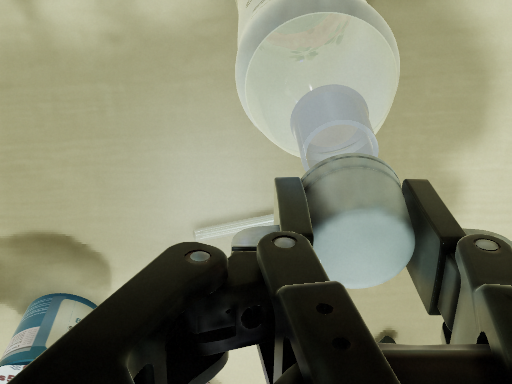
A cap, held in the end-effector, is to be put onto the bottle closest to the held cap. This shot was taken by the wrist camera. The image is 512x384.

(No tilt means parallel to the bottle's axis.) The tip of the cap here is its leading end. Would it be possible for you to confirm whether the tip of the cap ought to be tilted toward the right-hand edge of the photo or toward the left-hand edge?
It ought to be tilted toward the left-hand edge.

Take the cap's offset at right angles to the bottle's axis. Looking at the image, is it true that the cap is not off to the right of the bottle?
Yes

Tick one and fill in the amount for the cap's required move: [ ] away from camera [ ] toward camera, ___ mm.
Toward camera, 2.9 mm

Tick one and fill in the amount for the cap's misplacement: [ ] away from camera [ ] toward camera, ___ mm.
Away from camera, 2.9 mm
